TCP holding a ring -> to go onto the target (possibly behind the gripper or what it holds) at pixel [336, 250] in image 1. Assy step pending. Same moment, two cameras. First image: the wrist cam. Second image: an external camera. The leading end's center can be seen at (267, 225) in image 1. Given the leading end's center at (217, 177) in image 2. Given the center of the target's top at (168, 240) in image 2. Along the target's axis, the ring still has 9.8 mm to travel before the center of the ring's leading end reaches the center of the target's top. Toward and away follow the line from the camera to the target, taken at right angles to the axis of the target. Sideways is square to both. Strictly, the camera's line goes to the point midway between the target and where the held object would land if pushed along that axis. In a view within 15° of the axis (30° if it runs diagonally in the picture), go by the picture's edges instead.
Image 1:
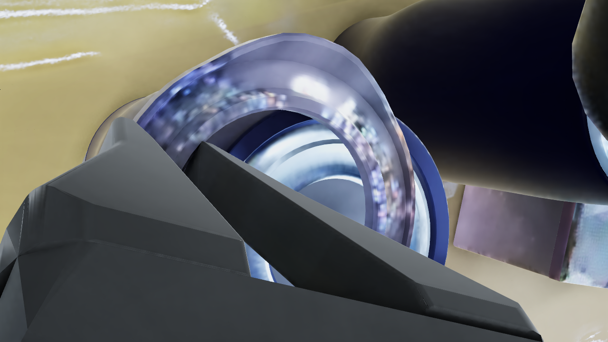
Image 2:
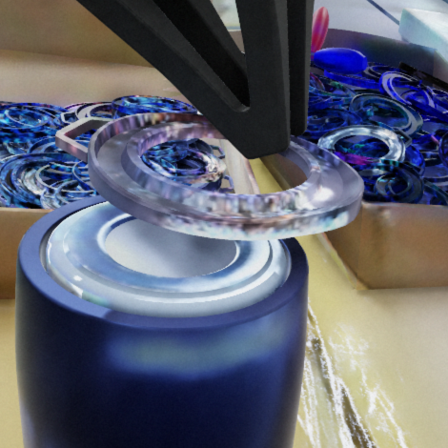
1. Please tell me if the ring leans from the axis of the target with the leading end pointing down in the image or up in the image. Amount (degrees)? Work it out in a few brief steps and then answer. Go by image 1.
Leading end at (267, 225)
10 mm back along its center line: (286, 233)
If it were straight, that would be at (286, 233)
The difference has a component of 0.3 px up in the image
At about 4.94 px/mm, that's 0.3 / 4.94 = 0.1 mm
Its tail end leans asin(0.1 / 10) = 1° that way, so its leading end points down in the image
So: 1° down

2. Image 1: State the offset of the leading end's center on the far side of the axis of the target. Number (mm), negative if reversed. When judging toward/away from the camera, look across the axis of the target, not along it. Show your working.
Image 1: leading end at (267, 225), target at (336, 250)
Image 2: leading end at (217, 177), target at (168, 240)
Let g be the gap along the axis, d the offset away from image 1's camera, and s the offset downward in image 1
s ≈ 1.1 mm
In image 1 it looks -15.7 mm out along the axis: 0.51 g + 0.86 d - 0.01 s = -15.7
In image 2 it looks 18.6 mm out along the axis: 0.87 g - 0.4 d + 0.28 s = 18.6
Solving: g = 9.9 mm, d = -24.1 mm
So: -24.1

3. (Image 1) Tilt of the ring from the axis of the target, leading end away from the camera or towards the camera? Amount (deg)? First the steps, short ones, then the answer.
If it were straight, the ring would be seen about 25° from end-on
It's seen about 25° from end-on
Its tail end leans 25 - 25 = 0°
So: 0°
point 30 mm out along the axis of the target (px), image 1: (404, 280)
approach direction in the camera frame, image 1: [-0.43, -0.11, 0.90]
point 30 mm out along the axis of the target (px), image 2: (171, 130)
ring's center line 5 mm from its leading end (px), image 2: (219, 161)
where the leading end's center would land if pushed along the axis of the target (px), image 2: (215, 208)
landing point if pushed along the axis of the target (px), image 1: (251, 217)
